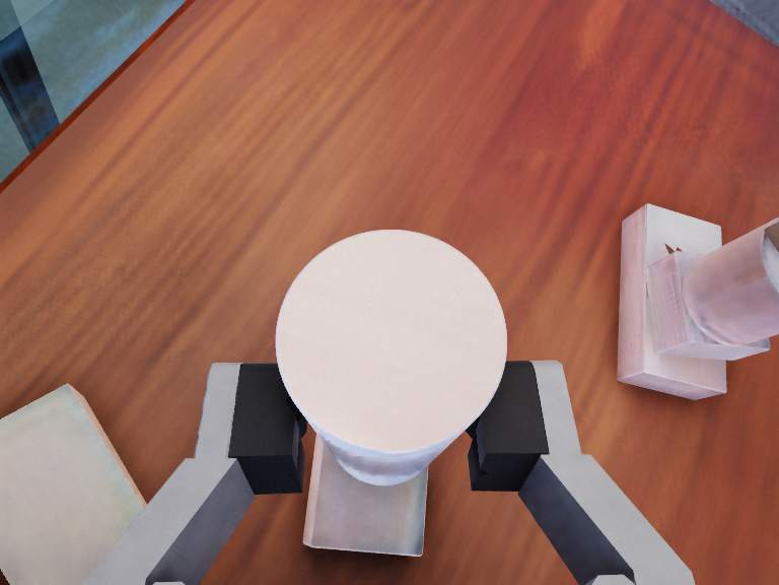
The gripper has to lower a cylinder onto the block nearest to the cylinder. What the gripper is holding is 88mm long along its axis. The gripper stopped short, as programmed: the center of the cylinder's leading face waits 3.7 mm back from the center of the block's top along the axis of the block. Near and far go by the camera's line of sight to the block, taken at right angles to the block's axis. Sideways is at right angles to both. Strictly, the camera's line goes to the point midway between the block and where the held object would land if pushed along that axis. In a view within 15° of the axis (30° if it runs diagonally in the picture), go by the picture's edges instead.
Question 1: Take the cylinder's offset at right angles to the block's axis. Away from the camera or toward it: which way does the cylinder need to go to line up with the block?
toward
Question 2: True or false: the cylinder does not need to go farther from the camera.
True
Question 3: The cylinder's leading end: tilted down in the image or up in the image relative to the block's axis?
down
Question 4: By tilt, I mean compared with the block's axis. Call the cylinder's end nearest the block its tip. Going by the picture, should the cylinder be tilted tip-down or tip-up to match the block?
tip-up
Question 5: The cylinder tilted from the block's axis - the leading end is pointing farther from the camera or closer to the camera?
farther
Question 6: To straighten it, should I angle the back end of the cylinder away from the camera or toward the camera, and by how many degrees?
Away from the camera, 12 degrees
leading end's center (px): (384, 426)
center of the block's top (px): (379, 429)
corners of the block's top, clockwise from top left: (338, 312), (438, 329), (423, 557), (309, 547)
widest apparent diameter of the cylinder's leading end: 116 px
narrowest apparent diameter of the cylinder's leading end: 113 px
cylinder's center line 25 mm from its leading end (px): (385, 411)
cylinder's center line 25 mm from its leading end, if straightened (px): (412, 412)
